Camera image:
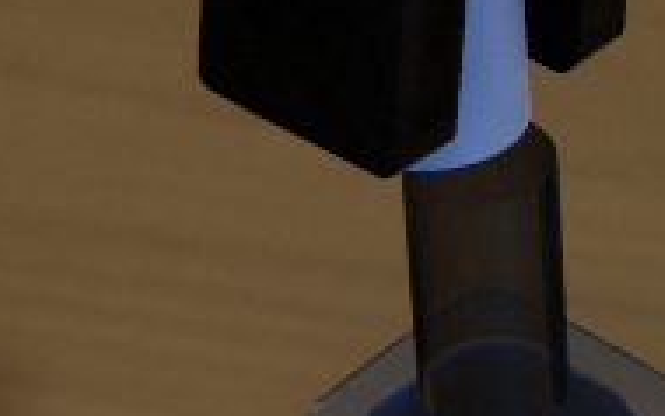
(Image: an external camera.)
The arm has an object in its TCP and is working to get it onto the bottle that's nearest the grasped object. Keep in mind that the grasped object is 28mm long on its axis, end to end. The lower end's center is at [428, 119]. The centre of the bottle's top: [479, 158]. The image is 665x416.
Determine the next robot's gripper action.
Swing the object's top 7 deg towards the camera, pivoting on its lower end. Shift the object 0.40 cm right. Then push it straight on.
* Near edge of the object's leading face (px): [431, 171]
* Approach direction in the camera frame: [0.08, 0.78, 0.62]
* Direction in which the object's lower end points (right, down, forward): [0.07, 0.85, 0.52]

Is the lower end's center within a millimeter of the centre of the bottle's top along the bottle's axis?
No
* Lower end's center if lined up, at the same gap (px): [476, 114]
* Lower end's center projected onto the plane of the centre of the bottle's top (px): [431, 162]
